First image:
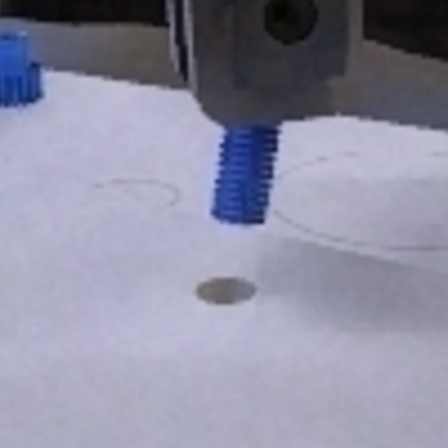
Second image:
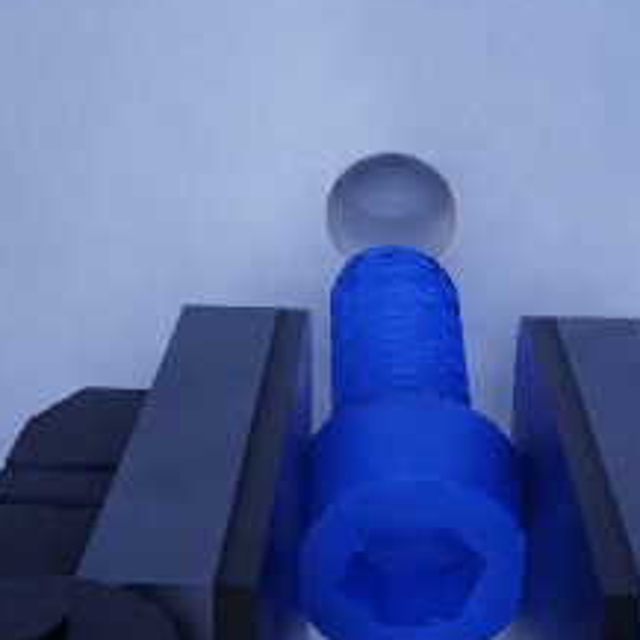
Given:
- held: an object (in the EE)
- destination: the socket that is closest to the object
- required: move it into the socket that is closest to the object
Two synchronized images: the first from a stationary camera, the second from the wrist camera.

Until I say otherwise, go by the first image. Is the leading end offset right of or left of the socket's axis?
right
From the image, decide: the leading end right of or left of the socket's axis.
right
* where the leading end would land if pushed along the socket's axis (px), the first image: (239, 287)
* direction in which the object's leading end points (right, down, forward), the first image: [-0.16, 0.98, 0.15]
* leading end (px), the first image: (238, 217)
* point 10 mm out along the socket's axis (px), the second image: (390, 263)
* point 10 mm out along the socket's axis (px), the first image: (224, 226)
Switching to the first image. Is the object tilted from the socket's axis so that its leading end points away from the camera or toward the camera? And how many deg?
5° toward
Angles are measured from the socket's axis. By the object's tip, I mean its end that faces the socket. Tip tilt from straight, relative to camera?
5° toward the camera.
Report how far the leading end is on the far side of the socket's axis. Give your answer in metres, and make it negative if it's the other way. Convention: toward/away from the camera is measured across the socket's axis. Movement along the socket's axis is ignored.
0.0007
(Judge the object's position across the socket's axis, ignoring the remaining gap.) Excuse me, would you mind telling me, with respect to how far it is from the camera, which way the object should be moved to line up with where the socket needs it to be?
Nearer the camera
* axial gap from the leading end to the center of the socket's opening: 0.0111 m
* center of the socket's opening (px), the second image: (391, 216)
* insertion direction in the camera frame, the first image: [0.01, 0.97, 0.24]
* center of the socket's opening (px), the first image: (226, 290)
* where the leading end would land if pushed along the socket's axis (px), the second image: (395, 245)
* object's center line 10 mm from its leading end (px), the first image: (248, 150)
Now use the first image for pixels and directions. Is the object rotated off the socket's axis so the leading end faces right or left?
left
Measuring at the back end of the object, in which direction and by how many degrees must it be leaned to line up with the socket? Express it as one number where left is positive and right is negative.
+10°
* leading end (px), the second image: (394, 299)
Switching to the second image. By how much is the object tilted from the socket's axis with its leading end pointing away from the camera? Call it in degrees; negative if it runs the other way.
-11
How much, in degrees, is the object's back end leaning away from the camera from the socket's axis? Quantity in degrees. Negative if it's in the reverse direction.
11
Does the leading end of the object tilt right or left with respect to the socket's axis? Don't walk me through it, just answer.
left
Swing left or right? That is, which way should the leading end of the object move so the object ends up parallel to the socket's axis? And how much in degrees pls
3° right
